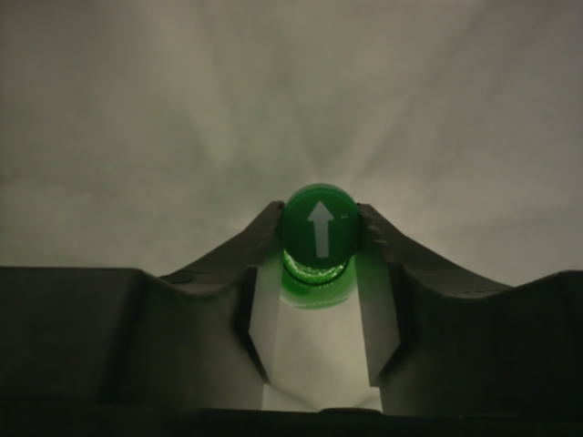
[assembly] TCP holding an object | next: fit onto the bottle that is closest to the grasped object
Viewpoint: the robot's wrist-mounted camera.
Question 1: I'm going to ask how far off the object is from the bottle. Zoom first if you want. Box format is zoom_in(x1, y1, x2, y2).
zoom_in(210, 140, 410, 340)
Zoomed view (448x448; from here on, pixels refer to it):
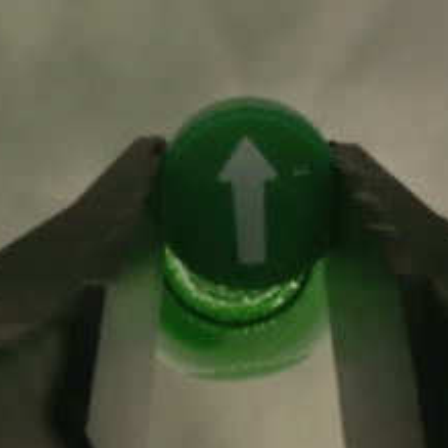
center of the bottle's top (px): (235, 240)
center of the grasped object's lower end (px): (247, 185)
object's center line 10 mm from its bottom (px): (248, 198)
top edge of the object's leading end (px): (246, 96)
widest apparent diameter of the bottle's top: 142 px
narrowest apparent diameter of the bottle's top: 139 px

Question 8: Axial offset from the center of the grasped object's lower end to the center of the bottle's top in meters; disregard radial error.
Can't tell exactly from nearly end-on: probably 0.000 to 0.014 m. A side view would settle it.
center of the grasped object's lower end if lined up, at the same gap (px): (236, 237)
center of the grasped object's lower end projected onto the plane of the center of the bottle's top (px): (246, 192)

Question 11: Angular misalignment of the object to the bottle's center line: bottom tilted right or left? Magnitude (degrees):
0.3° right

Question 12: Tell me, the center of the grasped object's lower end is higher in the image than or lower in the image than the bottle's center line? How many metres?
0.009 m higher

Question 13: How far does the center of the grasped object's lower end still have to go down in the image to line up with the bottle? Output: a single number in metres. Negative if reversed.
0.009

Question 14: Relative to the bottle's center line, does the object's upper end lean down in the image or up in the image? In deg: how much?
20.2° down

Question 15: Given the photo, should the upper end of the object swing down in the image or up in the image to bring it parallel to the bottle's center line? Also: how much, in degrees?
20.2° up
